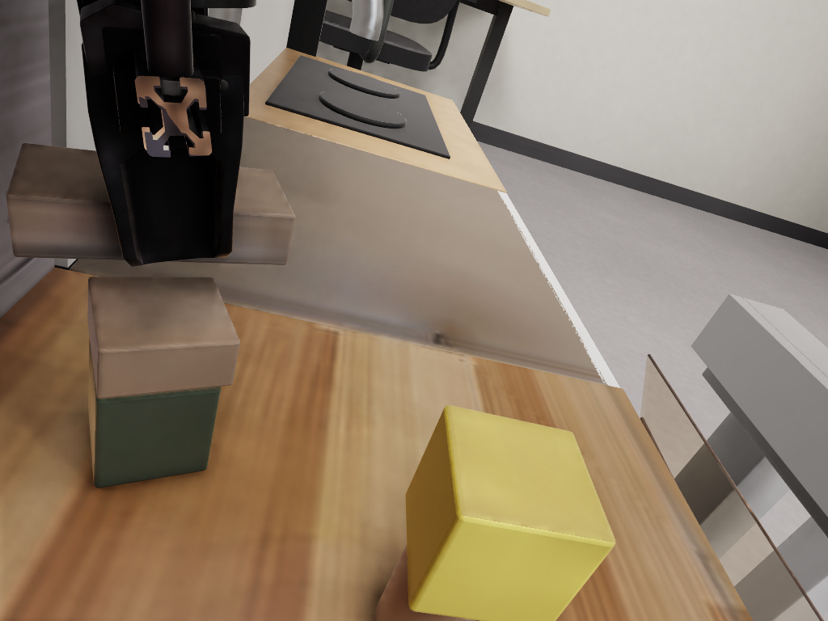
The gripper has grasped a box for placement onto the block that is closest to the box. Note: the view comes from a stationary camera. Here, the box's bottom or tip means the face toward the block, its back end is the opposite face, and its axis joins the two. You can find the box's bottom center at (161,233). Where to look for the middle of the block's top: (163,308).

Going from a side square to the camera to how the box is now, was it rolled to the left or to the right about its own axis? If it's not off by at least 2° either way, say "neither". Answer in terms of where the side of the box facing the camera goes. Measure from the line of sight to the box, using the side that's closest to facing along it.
Right
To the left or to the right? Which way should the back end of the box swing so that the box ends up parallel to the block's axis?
Right
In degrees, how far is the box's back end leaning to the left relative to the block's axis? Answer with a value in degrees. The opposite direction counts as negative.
2.1
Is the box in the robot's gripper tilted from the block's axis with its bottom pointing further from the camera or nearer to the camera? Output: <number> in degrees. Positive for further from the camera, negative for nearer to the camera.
1.2
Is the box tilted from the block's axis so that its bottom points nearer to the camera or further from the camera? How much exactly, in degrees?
1.2° further
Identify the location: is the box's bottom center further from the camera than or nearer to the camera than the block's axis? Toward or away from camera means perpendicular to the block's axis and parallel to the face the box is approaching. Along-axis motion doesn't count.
Further
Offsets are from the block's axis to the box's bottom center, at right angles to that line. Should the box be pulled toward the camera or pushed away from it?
pulled
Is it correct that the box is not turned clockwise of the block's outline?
No
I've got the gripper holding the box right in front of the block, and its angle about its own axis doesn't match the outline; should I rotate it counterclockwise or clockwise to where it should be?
Rotate it 5.0° counterclockwise.
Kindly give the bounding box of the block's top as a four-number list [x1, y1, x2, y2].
[87, 274, 242, 351]
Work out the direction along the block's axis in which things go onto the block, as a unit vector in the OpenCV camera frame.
[-0.30, 0.82, 0.49]
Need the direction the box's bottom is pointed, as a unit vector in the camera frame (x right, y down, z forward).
[-0.27, 0.81, 0.52]
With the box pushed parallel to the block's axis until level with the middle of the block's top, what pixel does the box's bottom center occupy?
(158,264)
